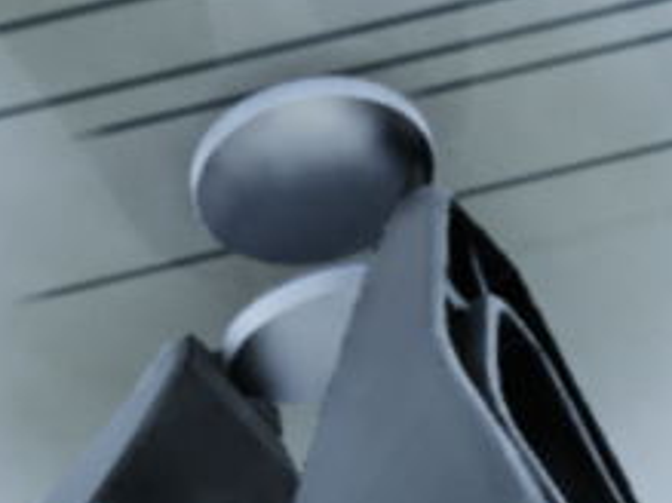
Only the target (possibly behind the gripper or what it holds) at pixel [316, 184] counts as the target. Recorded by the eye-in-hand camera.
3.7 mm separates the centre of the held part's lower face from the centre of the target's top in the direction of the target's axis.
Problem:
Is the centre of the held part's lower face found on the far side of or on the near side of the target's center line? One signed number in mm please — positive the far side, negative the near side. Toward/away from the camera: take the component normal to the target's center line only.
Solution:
11.9
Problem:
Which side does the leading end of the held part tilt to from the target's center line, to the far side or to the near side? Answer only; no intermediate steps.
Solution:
Near side
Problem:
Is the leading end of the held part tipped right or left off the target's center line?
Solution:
Left
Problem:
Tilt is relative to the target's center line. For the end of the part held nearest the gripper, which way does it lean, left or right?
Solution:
right
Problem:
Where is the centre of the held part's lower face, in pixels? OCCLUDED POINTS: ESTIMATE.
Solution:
(336, 313)
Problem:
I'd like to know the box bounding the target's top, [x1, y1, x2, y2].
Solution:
[196, 94, 435, 268]
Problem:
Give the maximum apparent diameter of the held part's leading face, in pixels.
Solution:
236
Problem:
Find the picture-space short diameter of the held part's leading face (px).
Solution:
108
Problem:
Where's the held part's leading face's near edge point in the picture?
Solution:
(325, 257)
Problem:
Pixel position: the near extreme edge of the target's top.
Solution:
(297, 98)
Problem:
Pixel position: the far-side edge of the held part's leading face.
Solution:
(347, 364)
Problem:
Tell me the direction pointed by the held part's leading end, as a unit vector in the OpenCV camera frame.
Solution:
[-0.27, -0.79, 0.55]
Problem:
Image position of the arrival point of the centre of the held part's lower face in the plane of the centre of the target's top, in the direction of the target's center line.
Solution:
(329, 280)
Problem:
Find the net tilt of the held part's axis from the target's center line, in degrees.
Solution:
13
